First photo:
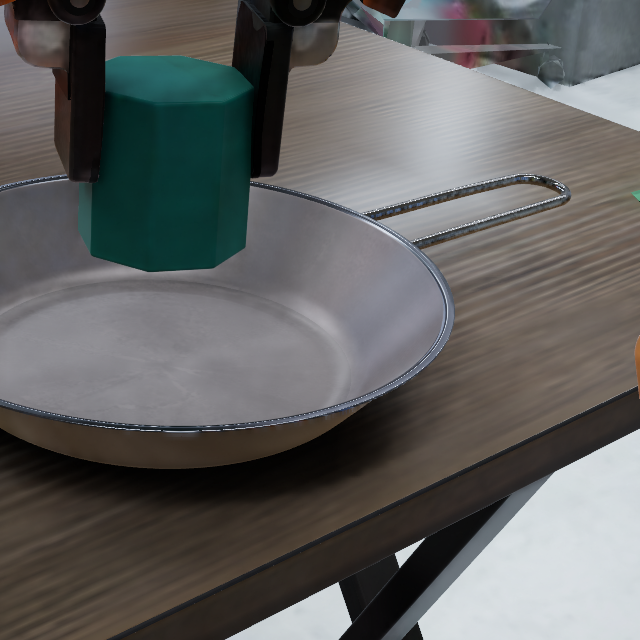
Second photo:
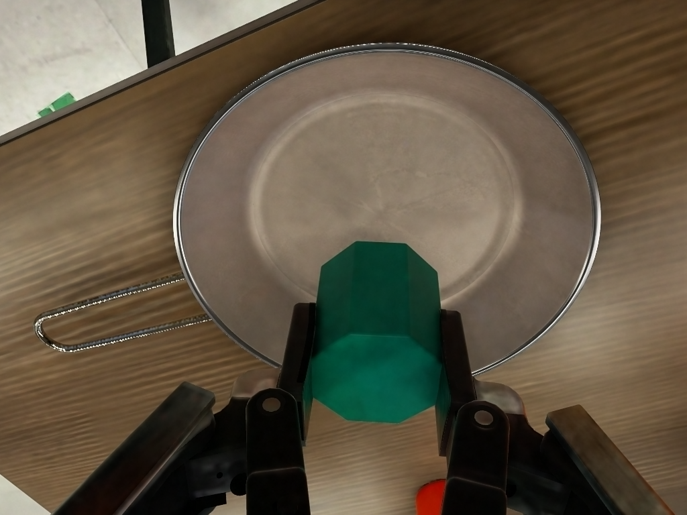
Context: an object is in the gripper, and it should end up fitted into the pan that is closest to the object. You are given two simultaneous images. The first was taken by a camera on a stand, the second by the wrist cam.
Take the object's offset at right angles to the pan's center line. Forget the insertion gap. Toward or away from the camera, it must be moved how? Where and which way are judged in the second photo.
Toward the camera
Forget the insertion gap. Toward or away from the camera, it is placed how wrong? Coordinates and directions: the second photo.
Too far away from the camera
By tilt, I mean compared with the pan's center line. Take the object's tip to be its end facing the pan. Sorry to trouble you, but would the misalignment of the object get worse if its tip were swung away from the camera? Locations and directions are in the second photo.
No
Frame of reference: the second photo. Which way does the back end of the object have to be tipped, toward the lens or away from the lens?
Toward the lens
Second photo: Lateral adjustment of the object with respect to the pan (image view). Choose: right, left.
Right
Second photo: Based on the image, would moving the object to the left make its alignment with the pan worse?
Yes
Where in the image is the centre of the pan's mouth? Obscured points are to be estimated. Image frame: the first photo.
[165, 280]
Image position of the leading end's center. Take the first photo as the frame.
[161, 240]
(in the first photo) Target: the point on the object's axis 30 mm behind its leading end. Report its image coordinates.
[167, 119]
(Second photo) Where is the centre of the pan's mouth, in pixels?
[382, 253]
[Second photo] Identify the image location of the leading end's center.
[377, 286]
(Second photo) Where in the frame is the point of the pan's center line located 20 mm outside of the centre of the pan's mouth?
[383, 293]
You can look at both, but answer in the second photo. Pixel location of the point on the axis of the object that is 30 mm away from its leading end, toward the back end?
[376, 355]
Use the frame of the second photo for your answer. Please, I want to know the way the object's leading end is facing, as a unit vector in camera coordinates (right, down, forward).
[0.06, -0.63, 0.78]
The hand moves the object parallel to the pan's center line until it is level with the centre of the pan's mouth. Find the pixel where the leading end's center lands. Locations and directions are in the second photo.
[377, 274]
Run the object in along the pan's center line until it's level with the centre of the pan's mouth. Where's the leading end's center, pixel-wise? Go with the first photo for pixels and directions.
[160, 264]
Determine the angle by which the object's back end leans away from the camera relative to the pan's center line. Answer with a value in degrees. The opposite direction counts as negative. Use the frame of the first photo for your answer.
2
